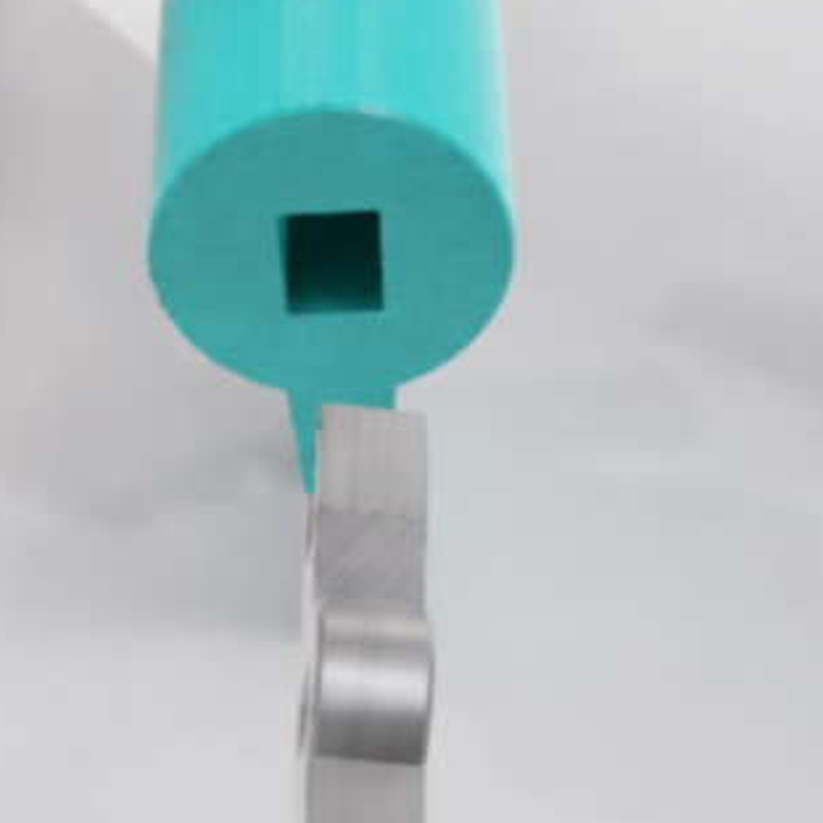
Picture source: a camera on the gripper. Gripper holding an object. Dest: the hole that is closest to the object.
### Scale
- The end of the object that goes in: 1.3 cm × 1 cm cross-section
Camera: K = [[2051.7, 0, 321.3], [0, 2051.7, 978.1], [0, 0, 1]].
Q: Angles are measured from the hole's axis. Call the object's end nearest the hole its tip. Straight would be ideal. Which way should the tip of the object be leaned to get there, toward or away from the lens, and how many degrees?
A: Toward the lens, 6°
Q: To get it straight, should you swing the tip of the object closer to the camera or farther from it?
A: closer
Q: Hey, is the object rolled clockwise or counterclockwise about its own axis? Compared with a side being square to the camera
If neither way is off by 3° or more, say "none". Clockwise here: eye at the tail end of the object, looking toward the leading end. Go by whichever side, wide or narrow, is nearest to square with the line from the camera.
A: Clockwise
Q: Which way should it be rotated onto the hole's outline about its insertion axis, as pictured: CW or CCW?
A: CCW
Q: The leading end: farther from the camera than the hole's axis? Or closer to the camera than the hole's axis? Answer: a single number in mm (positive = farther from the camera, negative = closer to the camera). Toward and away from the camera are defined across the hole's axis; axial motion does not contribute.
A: -9.8
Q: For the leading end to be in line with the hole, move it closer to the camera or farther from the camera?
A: Farther
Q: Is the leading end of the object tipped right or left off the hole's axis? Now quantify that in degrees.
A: Right, 1°
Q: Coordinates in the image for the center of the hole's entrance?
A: (331, 264)
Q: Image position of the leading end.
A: (364, 458)
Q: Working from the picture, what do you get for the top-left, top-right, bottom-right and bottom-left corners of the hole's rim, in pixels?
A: (276, 215), (379, 210), (384, 310), (286, 315)
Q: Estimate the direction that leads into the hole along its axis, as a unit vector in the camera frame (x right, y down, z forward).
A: [0.00, -0.88, 0.48]
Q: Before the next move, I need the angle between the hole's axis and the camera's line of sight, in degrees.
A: 42°
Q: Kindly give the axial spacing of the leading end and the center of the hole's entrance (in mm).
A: 37.4 mm
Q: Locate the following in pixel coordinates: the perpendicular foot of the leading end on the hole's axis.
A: (332, 527)
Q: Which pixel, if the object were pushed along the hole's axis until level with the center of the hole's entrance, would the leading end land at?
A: (360, 191)
